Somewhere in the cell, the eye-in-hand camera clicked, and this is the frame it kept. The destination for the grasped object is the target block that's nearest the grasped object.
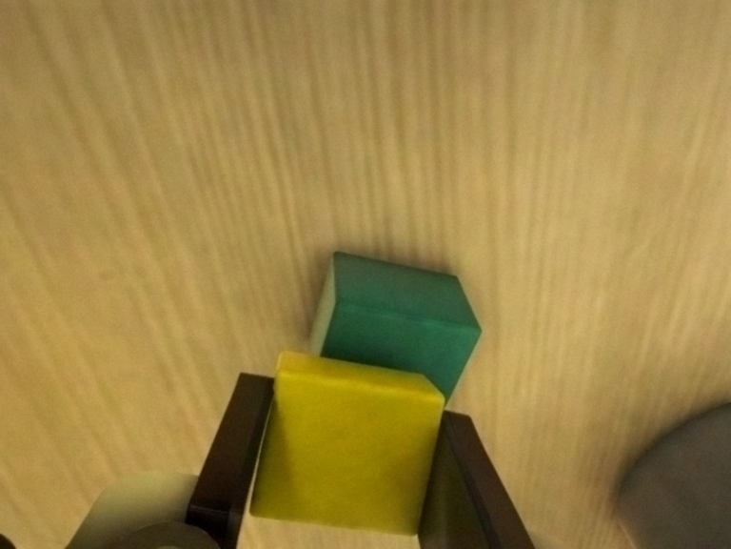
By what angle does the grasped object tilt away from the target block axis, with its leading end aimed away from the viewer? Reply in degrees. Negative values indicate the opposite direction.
27.4

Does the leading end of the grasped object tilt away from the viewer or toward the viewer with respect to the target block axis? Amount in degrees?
27.4° away

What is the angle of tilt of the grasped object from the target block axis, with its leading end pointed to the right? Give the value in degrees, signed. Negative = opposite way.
-5.6

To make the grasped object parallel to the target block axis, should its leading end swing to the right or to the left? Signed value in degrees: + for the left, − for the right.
-5.6

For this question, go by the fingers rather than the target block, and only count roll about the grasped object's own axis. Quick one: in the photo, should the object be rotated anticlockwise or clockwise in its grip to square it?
It should be rotated clockwise in its grip.

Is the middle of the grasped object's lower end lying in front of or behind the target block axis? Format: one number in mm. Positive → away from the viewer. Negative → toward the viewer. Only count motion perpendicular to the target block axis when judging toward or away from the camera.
3.9

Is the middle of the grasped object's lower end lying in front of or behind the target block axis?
behind

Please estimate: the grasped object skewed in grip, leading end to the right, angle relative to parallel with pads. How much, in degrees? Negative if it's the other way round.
0.1

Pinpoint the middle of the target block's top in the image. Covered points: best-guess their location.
[391, 371]

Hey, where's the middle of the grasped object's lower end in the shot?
[342, 424]

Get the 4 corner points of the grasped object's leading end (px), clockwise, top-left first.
[280, 349], [425, 373], [400, 495], [255, 476]

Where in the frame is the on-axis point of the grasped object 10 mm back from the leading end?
[346, 441]

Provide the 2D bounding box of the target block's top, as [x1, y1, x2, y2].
[303, 302, 485, 429]

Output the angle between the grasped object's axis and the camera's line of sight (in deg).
20.2

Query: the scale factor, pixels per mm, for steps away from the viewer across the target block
3.2

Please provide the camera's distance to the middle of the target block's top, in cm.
11.8 cm

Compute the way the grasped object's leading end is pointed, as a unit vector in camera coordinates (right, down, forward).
[-0.13, -0.05, 0.99]

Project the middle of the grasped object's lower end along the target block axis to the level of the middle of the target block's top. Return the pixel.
[340, 390]

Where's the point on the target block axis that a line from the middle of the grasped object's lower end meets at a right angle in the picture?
[397, 404]

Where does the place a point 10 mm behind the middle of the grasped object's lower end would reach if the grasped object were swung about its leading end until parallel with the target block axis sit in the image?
[343, 462]
